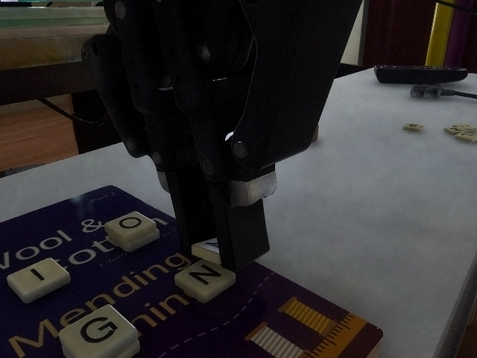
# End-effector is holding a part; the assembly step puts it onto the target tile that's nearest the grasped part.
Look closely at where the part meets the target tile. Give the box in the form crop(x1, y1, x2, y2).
crop(150, 180, 320, 350)
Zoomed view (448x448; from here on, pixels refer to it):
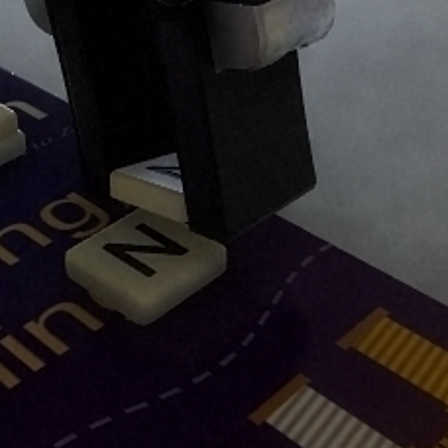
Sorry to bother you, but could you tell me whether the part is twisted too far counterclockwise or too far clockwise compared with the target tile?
Clockwise
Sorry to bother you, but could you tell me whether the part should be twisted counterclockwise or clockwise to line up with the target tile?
Counterclockwise
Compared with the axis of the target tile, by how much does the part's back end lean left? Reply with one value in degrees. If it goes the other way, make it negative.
0
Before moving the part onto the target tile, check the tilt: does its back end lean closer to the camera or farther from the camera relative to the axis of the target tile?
farther
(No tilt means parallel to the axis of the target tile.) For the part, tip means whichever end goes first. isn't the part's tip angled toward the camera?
yes
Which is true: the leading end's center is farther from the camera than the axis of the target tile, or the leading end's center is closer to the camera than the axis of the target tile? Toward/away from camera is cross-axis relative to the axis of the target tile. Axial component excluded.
farther
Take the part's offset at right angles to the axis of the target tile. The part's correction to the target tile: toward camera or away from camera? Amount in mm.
Toward camera, 6.4 mm.
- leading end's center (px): (189, 194)
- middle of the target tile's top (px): (145, 248)
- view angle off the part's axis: 71°
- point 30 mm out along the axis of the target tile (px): (137, 82)
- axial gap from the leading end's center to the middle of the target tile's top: 5.4 mm
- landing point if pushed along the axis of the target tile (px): (190, 221)
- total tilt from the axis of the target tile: 15°
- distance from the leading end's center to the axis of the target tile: 9.8 mm
